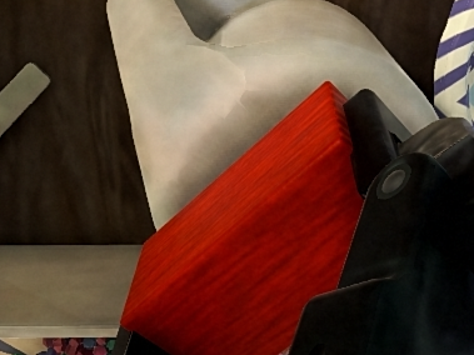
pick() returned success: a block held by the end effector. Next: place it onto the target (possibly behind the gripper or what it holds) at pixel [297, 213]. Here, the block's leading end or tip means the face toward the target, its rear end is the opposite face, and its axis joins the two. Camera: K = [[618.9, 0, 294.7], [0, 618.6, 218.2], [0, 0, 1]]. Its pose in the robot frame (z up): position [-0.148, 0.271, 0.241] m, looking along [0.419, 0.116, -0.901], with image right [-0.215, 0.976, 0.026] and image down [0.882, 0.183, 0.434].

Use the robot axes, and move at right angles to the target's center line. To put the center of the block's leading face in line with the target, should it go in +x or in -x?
+x
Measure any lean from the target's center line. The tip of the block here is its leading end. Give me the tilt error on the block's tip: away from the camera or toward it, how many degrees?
Toward the camera, 7°
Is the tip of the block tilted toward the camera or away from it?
toward
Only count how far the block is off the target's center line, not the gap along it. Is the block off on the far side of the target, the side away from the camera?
No
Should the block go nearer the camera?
No
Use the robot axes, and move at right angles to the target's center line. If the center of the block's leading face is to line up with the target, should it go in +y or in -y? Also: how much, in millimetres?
+y, 6.4 mm
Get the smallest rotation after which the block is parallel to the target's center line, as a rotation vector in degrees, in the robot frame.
[2, -6, 0]
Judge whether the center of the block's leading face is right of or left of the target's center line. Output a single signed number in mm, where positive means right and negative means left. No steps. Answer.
-5.6
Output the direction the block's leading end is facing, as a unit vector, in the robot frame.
[-0.11, -0.03, -0.99]
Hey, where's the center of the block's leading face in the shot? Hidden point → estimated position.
(273, 206)
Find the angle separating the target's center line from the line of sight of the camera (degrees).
25°
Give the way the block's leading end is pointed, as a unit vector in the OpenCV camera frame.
[-0.03, -0.53, 0.84]
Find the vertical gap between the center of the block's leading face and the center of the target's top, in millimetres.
4.8 mm
